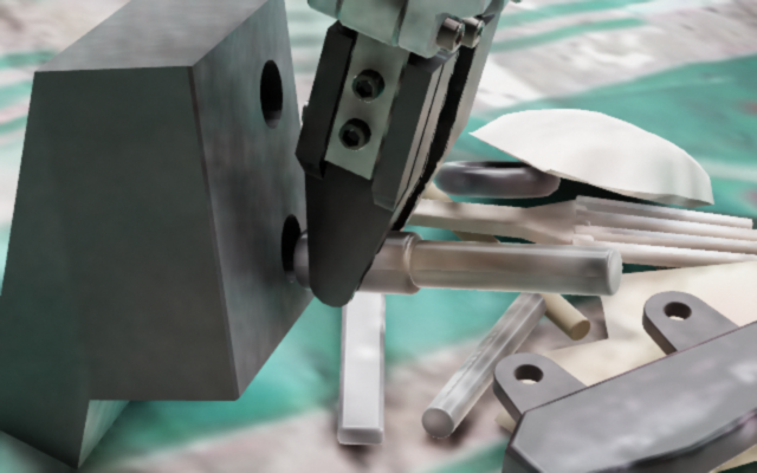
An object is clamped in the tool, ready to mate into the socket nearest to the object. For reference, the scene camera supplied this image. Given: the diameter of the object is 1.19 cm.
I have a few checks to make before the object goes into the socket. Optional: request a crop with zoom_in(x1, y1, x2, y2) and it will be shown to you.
zoom_in(160, 80, 480, 400)
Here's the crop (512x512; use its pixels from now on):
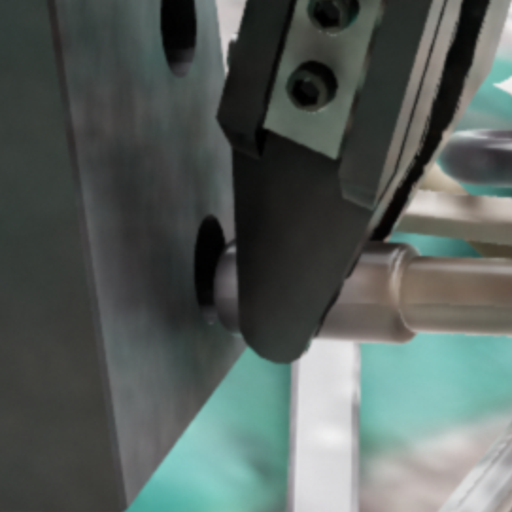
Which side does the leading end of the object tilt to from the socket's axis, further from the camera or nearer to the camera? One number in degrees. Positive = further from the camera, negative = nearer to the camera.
7
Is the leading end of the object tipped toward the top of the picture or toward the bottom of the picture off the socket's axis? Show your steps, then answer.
Leading end at (231, 285)
30 mm back along its center line: (466, 296)
If it were straight, that would be at (476, 282)
The difference has a component of 13.2 px toward the bottom of the picture
At about 8.64 px/mm, that's 13.2 / 8.64 = 1.5 mm
Its rear end leans asin(1.5 / 30) = 3° that way, so its leading end points toward the top of the picture
Final answer: Up
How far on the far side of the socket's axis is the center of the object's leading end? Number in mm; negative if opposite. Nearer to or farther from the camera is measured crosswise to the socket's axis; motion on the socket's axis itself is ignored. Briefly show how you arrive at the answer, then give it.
Leading end at (231, 285), socket at (211, 268)
Gap along the axis ≈ 2.2 mm
Pushed straight in, it lands at (214, 286)
Its miss has a component of 2.7 px further from the camera
Scale that way ≈ 2.63 px/mm
Offset = 2.7 / 2.63 = 1.0 mm
Final answer: 1.0
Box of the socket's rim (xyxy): [193, 214, 228, 323]
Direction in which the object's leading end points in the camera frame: [-0.92, -0.04, 0.39]
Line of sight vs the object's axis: 65 degrees
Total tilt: 8 degrees
